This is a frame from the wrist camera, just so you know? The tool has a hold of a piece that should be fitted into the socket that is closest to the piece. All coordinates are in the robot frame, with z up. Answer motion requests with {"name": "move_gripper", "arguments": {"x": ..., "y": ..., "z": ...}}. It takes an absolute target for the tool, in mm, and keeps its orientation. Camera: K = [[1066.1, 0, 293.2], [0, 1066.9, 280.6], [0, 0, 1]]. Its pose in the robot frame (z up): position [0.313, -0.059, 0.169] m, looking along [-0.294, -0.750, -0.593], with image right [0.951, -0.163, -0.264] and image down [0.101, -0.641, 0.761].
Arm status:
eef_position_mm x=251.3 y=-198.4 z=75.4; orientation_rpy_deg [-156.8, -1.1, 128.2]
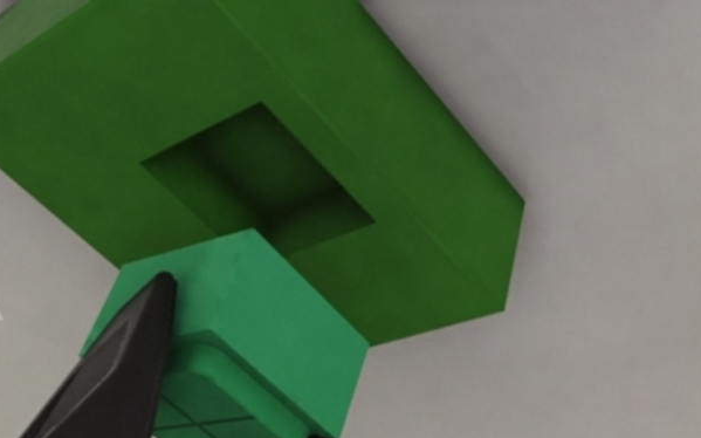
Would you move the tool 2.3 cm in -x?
{"name": "move_gripper", "arguments": {"x": 228.3, "y": -198.4, "z": 75.4}}
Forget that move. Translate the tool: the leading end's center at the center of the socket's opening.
{"name": "move_gripper", "arguments": {"x": 241.5, "y": -206.3, "z": 41.8}}
